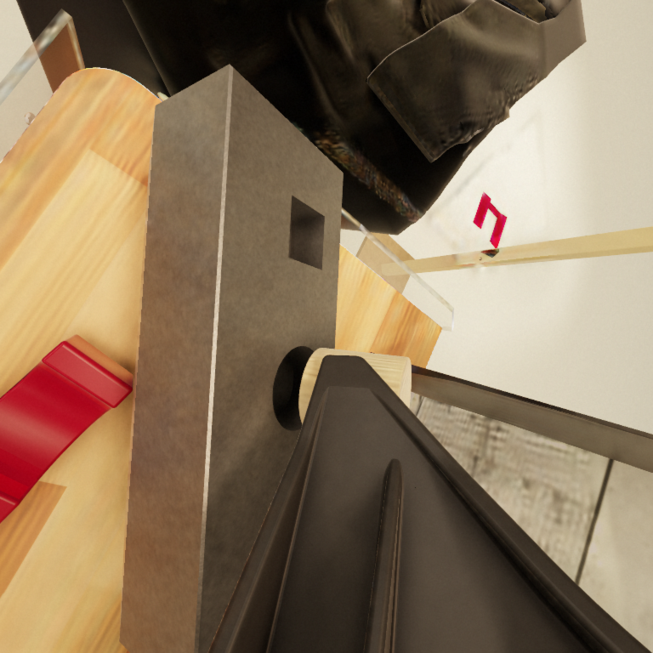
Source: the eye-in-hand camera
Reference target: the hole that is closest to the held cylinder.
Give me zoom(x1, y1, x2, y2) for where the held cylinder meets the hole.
zoom(260, 280, 460, 480)
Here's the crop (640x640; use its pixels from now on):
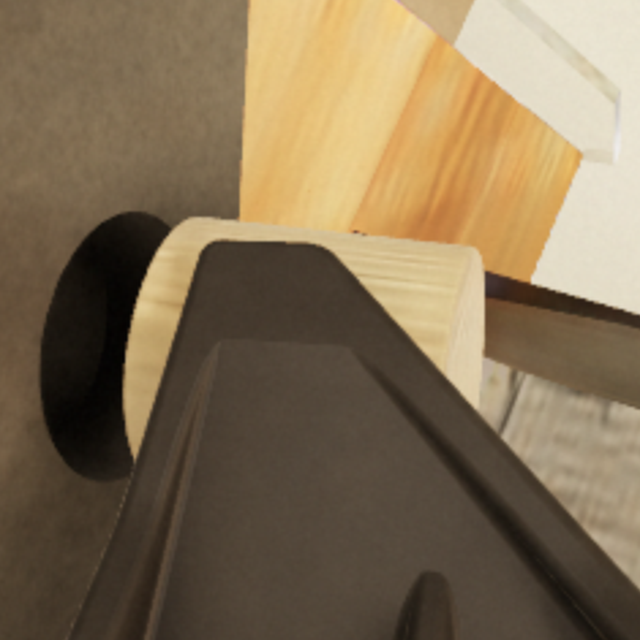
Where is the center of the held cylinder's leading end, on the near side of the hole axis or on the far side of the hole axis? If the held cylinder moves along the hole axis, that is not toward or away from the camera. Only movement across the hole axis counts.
far side
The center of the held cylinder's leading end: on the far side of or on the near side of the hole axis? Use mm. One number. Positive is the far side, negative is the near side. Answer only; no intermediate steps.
+2
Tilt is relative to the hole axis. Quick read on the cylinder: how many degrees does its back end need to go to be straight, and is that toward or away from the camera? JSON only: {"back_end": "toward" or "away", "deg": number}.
{"back_end": "toward", "deg": 10}
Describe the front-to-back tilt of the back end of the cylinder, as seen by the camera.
Leaning away from the camera
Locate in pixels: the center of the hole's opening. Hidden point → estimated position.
(128, 344)
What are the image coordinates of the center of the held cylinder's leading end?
(180, 346)
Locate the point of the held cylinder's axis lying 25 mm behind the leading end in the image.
(416, 384)
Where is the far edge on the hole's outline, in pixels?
(196, 354)
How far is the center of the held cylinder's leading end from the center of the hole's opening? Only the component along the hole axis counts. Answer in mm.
5 mm
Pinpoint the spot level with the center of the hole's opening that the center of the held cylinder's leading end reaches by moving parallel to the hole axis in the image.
(138, 340)
